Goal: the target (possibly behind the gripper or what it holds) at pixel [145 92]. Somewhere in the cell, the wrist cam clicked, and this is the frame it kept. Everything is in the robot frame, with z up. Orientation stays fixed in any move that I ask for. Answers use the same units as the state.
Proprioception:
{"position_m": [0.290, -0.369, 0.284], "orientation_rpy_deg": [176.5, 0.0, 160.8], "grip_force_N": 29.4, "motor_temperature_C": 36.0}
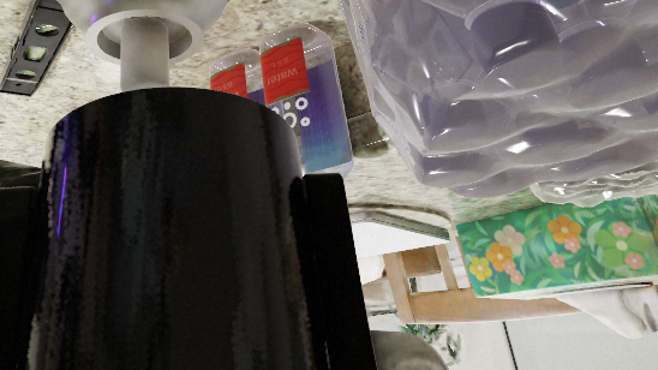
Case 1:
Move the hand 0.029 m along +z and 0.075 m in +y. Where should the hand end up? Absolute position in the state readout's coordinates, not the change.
[0.290, -0.294, 0.313]

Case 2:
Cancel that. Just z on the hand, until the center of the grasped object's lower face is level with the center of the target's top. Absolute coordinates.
[0.290, -0.369, 0.264]
